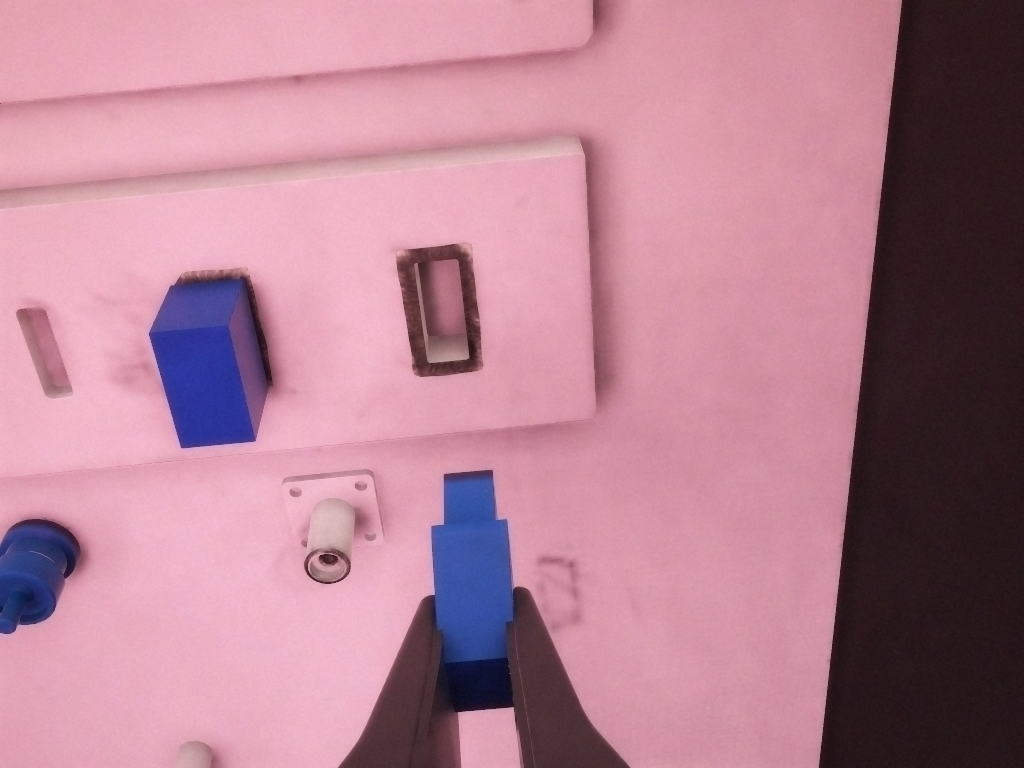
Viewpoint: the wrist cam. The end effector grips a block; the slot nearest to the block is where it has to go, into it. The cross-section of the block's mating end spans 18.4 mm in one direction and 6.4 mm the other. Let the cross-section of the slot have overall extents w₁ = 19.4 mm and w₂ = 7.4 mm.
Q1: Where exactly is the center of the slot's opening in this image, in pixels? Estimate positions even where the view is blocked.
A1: (442, 313)
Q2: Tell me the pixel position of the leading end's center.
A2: (474, 520)
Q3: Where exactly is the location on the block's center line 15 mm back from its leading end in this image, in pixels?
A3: (477, 607)
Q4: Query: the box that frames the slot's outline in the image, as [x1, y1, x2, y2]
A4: [412, 258, 470, 365]
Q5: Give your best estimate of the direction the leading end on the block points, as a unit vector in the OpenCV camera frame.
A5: [-0.06, -0.63, 0.78]
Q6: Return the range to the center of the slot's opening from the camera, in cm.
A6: 18.1 cm
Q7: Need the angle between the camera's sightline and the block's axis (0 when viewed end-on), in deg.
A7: 46
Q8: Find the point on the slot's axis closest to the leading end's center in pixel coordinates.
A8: (445, 469)
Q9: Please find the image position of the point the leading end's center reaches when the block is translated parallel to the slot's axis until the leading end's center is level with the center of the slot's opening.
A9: (465, 358)
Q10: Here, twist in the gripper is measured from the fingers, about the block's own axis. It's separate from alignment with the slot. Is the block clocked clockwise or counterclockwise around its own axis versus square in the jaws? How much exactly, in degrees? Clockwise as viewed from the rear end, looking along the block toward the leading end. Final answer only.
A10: 1° clockwise
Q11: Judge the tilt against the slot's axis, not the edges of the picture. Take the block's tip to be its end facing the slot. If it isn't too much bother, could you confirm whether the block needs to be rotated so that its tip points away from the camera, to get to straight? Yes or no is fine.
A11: Yes
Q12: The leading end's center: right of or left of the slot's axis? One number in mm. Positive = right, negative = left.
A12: 3.6
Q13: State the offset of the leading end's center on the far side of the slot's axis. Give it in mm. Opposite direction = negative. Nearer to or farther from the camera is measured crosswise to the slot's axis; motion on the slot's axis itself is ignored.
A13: 8.7
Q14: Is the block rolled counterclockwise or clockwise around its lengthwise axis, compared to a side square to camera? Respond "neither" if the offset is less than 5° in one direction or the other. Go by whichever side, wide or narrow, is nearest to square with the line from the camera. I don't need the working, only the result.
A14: neither
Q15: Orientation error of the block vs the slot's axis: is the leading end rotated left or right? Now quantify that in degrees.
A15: 0°
